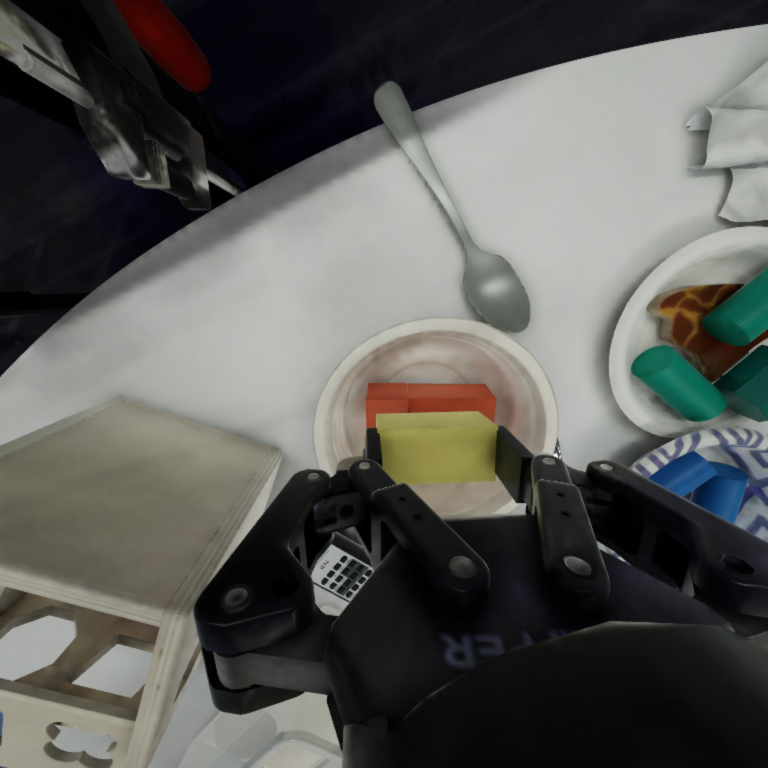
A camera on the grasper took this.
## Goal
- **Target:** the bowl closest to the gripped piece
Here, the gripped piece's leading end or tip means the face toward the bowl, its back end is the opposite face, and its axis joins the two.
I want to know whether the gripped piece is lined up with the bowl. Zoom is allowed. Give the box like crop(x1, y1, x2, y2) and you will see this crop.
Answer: crop(250, 190, 660, 600)
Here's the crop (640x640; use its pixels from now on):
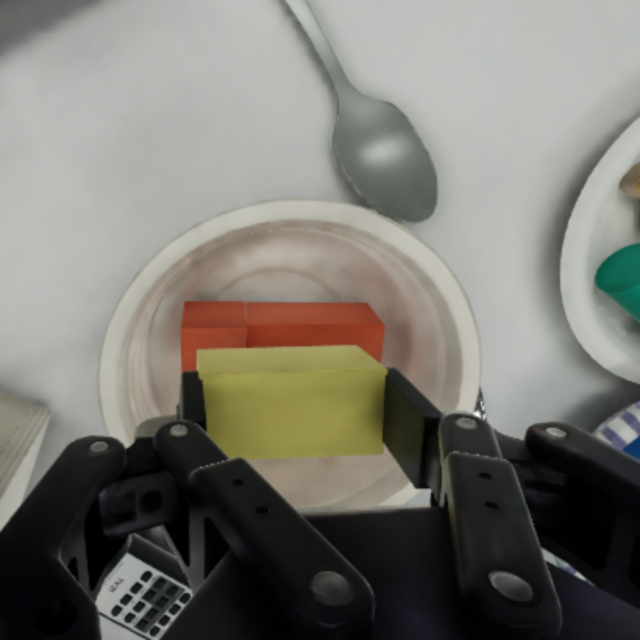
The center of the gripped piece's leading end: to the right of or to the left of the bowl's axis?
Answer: left
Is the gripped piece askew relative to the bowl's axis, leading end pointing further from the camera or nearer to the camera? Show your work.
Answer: Leading end at (276, 384)
20 mm back along its center line: (287, 404)
If it were straight, that would be at (284, 411)
The difference has a component of 5.6 px nearer to the camera
At about 2.65 px/mm, that's 5.6 / 2.65 = 2.1 mm
Its back end leans asin(2.1 / 20) = 6° that way, so its leading end points further from the camera
=> further
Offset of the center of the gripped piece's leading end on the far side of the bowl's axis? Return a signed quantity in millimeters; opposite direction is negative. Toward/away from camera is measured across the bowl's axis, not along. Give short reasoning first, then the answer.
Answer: Leading end at (276, 384), bowl at (289, 391)
Gap along the axis ≈ 14.3 mm
Pushed straight in, it lands at (272, 368)
Its miss has a component of 27.1 px nearer to the camera
Scale that way ≈ 2.24 px/mm
Offset = 27.1 / 2.24 = 12.1 mm
=> -12.1
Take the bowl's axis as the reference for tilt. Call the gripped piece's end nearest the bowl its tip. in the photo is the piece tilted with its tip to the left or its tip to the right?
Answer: left
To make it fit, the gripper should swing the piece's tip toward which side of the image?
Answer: Right
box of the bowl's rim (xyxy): [118, 220, 462, 529]
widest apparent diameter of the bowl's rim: 347 px
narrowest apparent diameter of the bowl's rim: 307 px
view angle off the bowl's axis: 29 degrees
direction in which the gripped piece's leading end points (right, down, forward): [-0.05, -0.18, 0.98]
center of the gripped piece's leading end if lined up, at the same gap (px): (294, 409)
